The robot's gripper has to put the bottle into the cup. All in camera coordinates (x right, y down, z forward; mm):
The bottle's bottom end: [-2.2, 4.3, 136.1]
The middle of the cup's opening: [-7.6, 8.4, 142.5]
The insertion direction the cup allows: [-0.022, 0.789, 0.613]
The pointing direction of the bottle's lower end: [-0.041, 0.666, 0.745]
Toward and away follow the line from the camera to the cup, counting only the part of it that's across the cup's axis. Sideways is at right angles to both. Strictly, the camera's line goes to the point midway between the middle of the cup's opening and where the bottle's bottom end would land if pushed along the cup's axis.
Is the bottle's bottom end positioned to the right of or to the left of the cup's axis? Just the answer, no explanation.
Right
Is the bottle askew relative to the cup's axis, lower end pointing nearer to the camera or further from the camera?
Further
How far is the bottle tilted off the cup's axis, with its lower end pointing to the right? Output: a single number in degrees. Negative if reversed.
-1
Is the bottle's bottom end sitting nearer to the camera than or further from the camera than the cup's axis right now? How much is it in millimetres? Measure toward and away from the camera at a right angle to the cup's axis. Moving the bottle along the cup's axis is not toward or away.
3 mm nearer
